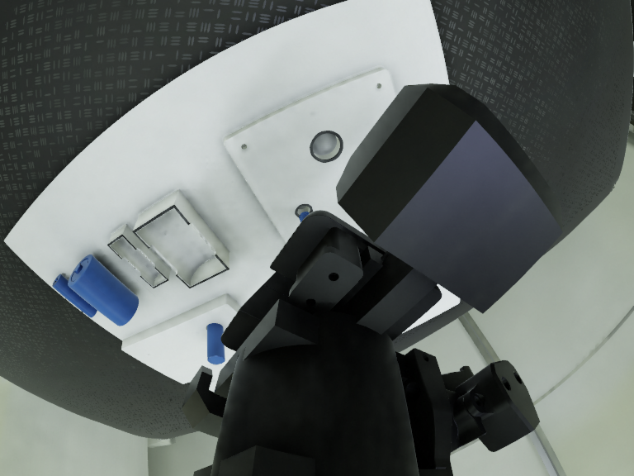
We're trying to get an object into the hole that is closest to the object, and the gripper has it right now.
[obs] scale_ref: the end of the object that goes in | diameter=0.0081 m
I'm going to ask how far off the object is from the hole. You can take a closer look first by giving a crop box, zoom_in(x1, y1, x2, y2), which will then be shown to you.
zoom_in(240, 160, 340, 260)
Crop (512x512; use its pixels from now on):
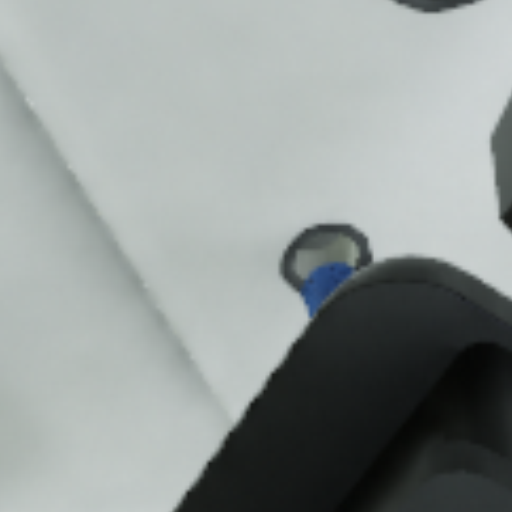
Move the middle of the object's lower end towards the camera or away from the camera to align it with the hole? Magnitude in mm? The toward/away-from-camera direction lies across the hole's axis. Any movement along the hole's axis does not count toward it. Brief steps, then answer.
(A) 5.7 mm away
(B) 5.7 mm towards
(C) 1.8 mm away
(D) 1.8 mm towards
Leading end at (331, 287), hole at (327, 261)
Gap along the axis ≈ 13.8 mm
Pushed straight in, it lands at (310, 230)
Its miss has a component of 34.2 px towards the camera
Scale that way ≈ 6.02 px/mm
Offset = 34.2 / 6.02 = 5.7 mm
Final answer: A
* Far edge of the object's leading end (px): (339, 309)
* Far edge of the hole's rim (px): (336, 286)
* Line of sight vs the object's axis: 42°
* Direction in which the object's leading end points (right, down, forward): [-0.32, -0.66, 0.68]
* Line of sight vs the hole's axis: 35°
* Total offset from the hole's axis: 5.7 mm
